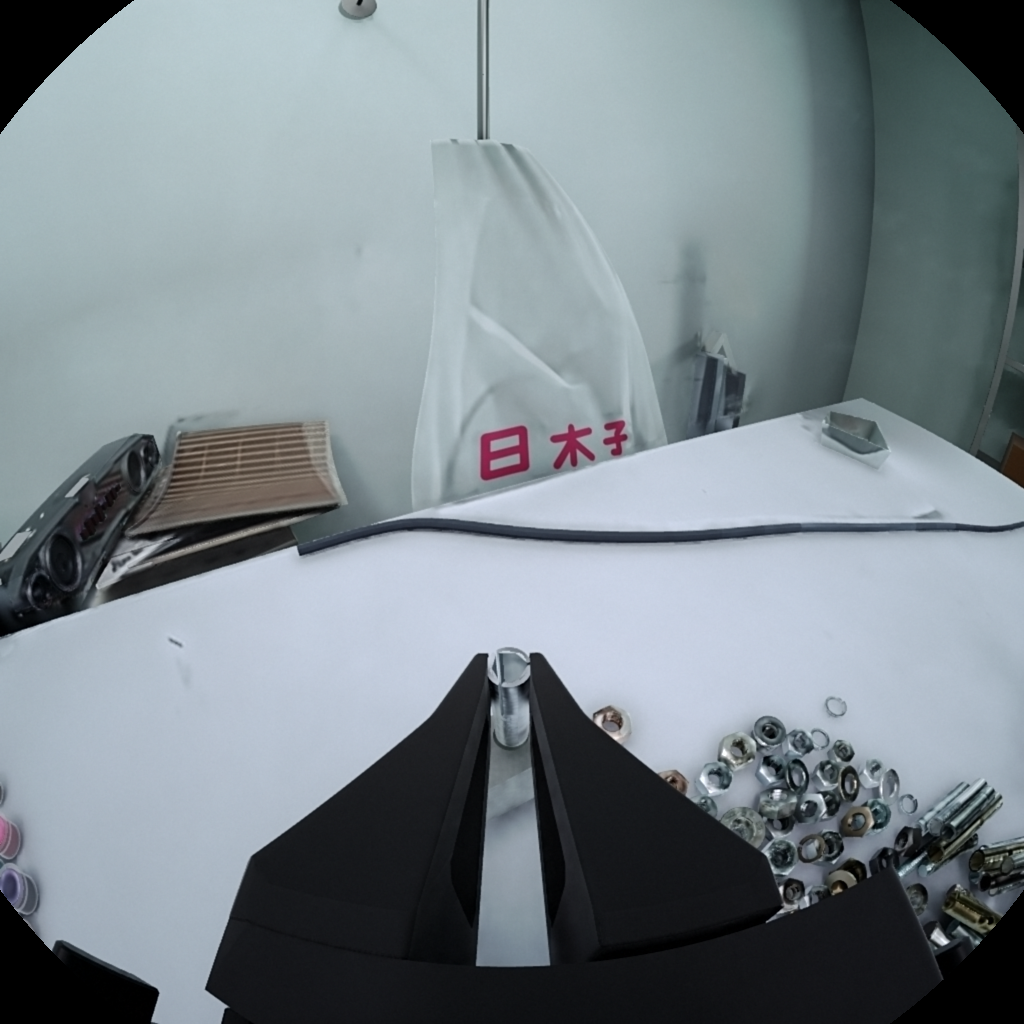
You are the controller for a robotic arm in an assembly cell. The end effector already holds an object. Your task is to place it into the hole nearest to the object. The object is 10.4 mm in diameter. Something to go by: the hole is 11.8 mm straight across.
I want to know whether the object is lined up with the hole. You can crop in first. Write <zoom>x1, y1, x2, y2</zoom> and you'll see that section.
<zoom>410, 640, 570, 800</zoom>
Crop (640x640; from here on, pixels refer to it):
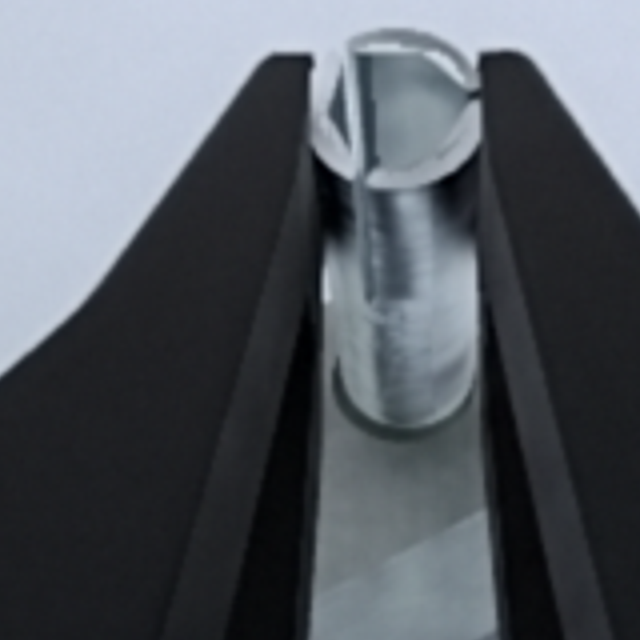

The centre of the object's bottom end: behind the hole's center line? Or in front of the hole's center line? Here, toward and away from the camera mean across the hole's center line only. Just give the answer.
in front

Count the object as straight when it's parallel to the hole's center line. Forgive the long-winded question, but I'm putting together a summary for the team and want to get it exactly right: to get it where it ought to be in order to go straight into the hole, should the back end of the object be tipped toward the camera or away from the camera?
Away

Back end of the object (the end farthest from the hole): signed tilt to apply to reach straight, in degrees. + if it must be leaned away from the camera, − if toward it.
9°

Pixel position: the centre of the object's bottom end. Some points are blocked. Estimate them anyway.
[407, 366]

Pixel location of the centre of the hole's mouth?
[403, 380]

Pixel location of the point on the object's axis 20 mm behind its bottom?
[403, 277]

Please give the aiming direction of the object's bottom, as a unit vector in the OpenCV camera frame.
[0.02, 0.74, 0.68]

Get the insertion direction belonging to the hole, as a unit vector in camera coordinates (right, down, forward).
[0.00, 0.83, 0.55]

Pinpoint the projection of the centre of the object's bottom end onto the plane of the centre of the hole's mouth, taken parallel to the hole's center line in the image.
[408, 407]

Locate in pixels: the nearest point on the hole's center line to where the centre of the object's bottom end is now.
[402, 339]

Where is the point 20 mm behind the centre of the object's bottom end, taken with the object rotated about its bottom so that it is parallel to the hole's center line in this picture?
[406, 238]
